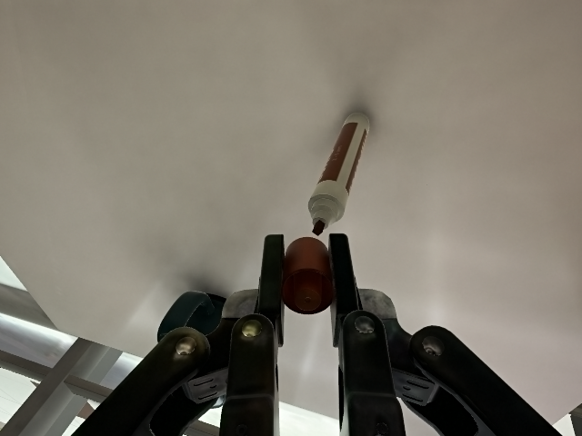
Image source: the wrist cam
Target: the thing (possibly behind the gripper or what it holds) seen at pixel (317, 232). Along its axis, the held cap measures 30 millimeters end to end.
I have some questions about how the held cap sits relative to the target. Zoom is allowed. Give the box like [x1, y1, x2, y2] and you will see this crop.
[250, 210, 380, 340]
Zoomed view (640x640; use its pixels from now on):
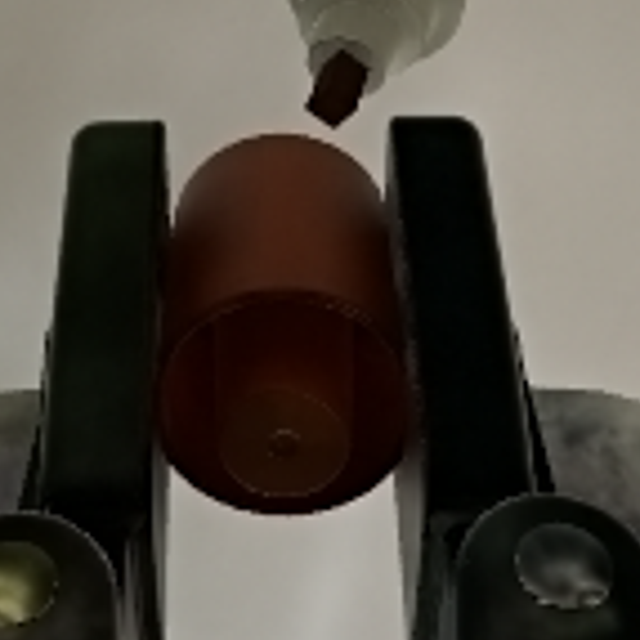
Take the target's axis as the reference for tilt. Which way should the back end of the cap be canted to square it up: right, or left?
It should be canted left.
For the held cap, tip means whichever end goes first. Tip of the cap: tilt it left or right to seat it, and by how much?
Right by 10°
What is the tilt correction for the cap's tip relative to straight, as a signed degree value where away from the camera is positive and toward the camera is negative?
-21°
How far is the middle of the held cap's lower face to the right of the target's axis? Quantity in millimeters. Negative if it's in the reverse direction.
-0.4
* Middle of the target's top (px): [329, 111]
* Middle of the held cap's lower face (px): [280, 227]
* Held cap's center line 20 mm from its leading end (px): [282, 361]
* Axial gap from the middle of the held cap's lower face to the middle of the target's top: 15.1 mm
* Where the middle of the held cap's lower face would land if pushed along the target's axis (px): [324, 110]
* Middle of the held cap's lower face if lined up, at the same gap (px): [285, 228]
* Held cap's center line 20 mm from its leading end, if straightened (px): [211, 411]
